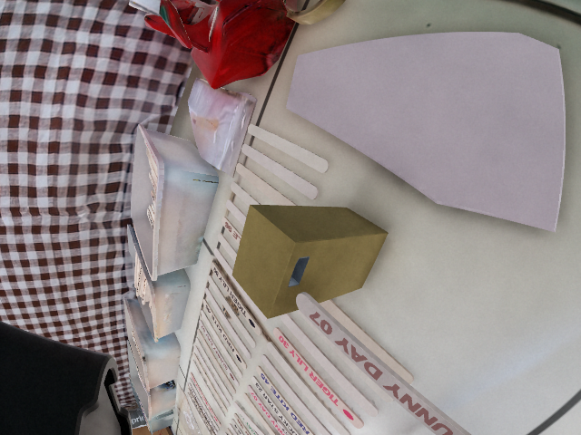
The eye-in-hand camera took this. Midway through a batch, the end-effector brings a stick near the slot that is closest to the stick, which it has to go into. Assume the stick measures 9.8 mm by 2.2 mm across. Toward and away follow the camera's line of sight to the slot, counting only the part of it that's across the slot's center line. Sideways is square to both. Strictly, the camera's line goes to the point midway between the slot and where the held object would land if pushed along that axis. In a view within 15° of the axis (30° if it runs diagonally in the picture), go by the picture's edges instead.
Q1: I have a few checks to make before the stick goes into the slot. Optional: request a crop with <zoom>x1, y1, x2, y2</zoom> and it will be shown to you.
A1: <zoom>210, 220, 360, 370</zoom>
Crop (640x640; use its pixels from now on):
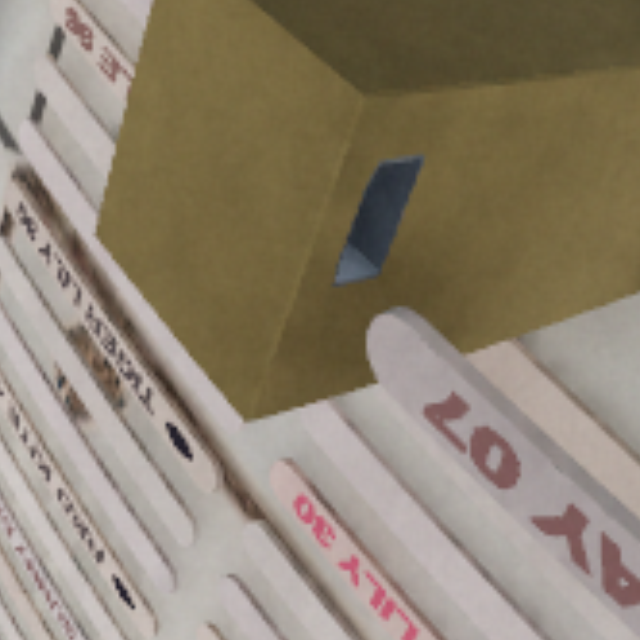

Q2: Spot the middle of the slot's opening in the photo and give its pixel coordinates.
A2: [376, 222]

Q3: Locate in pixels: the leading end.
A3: [374, 326]

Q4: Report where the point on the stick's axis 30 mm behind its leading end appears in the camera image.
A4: [600, 543]

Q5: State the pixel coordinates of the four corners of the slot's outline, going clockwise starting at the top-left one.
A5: [375, 166], [423, 158], [378, 273], [331, 284]

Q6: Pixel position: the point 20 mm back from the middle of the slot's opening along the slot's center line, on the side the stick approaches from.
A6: [516, 349]

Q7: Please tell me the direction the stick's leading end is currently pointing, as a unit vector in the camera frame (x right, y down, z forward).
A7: [-0.62, -0.48, 0.62]

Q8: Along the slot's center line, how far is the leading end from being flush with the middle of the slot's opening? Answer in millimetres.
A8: 7 mm

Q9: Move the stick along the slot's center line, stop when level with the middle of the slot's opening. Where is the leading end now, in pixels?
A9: [329, 281]

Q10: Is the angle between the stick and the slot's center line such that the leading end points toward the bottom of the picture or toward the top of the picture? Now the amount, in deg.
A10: up, 0.1 degrees

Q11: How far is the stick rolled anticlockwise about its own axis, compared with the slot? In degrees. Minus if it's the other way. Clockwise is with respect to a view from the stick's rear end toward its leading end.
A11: 12.2

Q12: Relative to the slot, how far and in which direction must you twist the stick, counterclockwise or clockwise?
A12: Twist it 12.2° clockwise.

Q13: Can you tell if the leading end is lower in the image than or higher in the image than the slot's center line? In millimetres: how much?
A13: lower, 7 mm

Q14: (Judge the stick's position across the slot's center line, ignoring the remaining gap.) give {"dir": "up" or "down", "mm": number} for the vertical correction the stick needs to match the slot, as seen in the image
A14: {"dir": "up", "mm": 7}

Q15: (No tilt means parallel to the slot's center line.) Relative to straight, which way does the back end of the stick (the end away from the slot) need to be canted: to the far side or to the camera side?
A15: Camera side

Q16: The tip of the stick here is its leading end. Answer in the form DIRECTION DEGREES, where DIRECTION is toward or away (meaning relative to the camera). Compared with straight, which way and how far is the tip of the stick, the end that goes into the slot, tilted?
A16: toward 3.0
